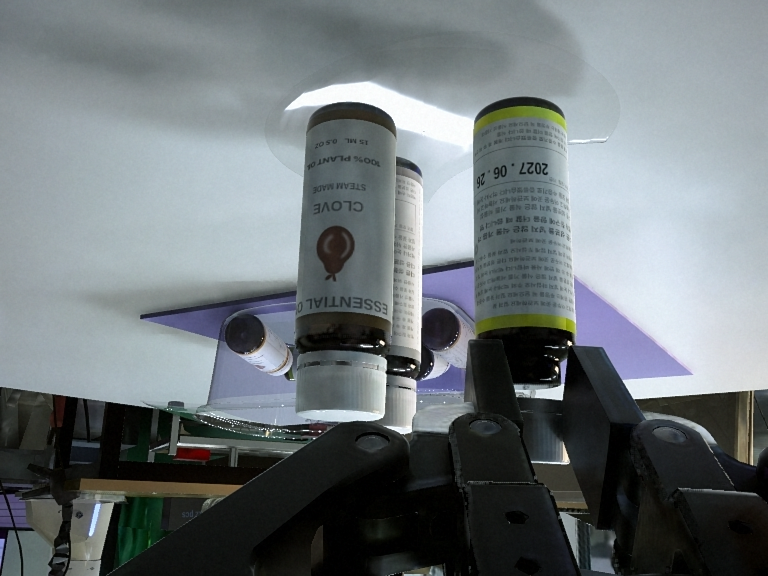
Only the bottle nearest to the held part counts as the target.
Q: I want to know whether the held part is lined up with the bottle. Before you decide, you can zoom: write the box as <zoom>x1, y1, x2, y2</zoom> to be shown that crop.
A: <zoom>480, 350, 610, 480</zoom>
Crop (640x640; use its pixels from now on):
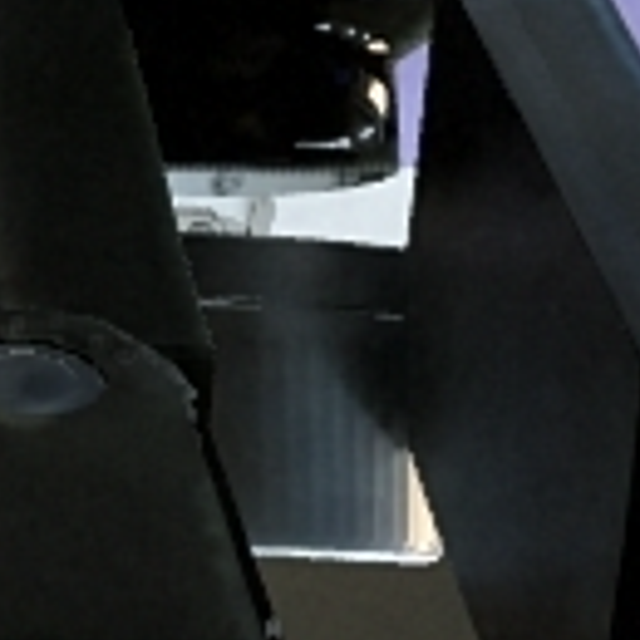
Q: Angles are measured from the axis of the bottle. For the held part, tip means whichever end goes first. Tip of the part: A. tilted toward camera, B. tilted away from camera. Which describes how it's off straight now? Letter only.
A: A
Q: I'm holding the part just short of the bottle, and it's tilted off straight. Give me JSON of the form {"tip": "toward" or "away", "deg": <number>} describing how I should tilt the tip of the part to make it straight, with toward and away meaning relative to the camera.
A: {"tip": "away", "deg": 4}
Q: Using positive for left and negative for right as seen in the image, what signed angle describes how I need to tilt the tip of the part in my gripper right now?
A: 2°
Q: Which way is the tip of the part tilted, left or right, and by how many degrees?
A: Right, 2 degrees
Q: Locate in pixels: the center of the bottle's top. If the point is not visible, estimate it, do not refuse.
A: x=228, y=170
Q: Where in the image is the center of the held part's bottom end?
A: x=217, y=250
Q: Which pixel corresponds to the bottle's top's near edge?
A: x=227, y=140
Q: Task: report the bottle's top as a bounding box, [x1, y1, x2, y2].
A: [58, 140, 400, 197]
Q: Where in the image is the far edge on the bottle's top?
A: x=228, y=197
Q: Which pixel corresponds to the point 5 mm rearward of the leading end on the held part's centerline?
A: x=216, y=357
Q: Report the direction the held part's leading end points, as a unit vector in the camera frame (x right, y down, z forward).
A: [0.05, -0.98, 0.21]
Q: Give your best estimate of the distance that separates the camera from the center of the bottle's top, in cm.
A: 18.2 cm
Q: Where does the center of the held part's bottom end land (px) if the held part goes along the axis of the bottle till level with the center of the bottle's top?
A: x=215, y=171
